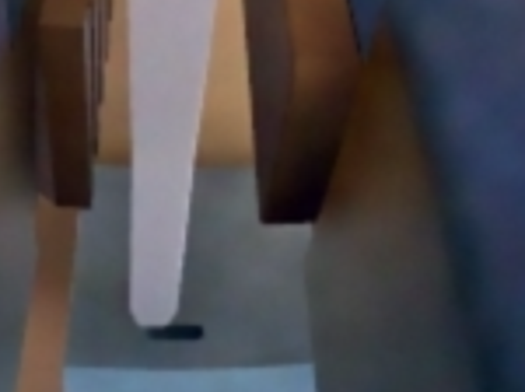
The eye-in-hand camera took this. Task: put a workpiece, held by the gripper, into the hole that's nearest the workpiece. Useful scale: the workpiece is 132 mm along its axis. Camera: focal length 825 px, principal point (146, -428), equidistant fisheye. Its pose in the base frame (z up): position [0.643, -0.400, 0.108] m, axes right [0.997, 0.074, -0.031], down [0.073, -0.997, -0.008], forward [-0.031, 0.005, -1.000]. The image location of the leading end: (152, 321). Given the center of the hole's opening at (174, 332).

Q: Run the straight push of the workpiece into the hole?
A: Not yet. Shift the workpiece 2.8 mm right. Then guide it straight in.

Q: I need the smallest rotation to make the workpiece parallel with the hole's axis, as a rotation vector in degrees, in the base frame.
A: [1, 0, 0]

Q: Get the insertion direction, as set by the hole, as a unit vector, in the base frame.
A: [0.04, -1.00, 0.00]

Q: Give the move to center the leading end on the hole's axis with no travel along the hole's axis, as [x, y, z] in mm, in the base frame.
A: [2.7, 0.1, 0.5]

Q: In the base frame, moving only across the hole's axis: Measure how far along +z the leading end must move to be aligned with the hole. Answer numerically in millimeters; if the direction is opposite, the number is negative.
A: 0.5

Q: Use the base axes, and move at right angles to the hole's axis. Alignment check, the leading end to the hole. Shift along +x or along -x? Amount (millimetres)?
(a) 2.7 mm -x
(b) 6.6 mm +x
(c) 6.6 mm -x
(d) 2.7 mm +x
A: d

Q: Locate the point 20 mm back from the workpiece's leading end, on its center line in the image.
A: (159, 214)

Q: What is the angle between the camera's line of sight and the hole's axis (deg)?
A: 37.7

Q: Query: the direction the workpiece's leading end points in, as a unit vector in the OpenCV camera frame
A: [-0.04, 1.00, -0.02]

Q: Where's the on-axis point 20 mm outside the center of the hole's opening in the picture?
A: (184, 230)

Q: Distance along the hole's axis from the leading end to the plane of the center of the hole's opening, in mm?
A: 1.8 mm

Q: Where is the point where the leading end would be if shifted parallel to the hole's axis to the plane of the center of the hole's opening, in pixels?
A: (152, 329)
